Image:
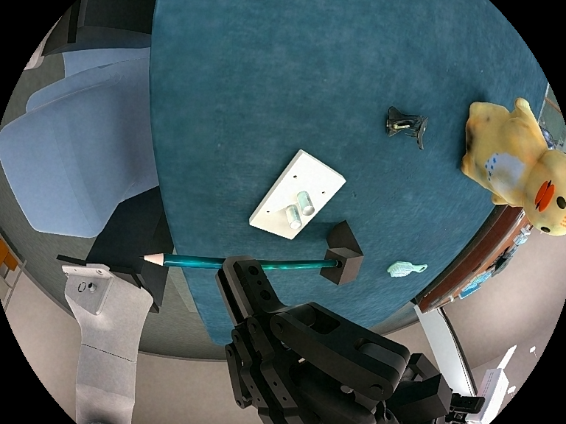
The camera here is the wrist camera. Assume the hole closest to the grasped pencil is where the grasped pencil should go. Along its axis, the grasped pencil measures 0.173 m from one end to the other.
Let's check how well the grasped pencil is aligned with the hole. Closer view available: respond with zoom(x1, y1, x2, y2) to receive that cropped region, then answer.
zoom(270, 200, 370, 300)
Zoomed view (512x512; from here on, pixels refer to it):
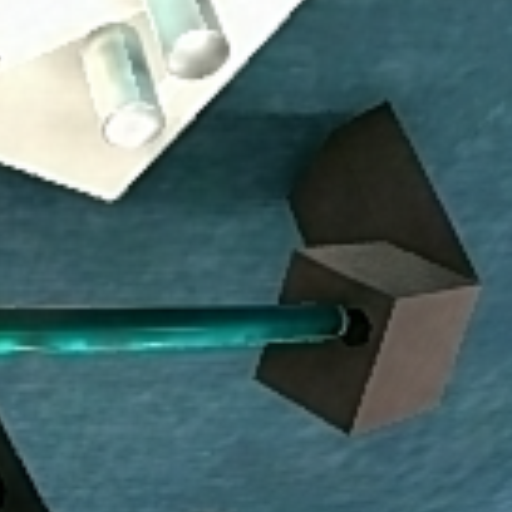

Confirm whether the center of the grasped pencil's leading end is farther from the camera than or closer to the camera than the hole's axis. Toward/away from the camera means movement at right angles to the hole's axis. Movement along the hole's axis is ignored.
Farther

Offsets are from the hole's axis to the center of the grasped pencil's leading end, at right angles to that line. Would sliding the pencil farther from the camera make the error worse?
Yes

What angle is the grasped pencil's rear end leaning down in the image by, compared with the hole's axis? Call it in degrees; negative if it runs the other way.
-4

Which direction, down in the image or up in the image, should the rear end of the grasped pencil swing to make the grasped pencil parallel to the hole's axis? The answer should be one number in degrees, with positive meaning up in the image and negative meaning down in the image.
-4

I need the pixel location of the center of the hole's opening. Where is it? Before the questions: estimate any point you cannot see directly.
(354, 328)

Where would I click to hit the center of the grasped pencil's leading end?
(336, 320)

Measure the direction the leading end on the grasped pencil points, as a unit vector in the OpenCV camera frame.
[0.75, 0.16, 0.64]

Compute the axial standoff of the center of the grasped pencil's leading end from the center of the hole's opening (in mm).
1.4

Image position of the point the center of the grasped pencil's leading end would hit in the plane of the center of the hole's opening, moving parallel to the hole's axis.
(340, 320)

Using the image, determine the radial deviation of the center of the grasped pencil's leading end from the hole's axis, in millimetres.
3.6
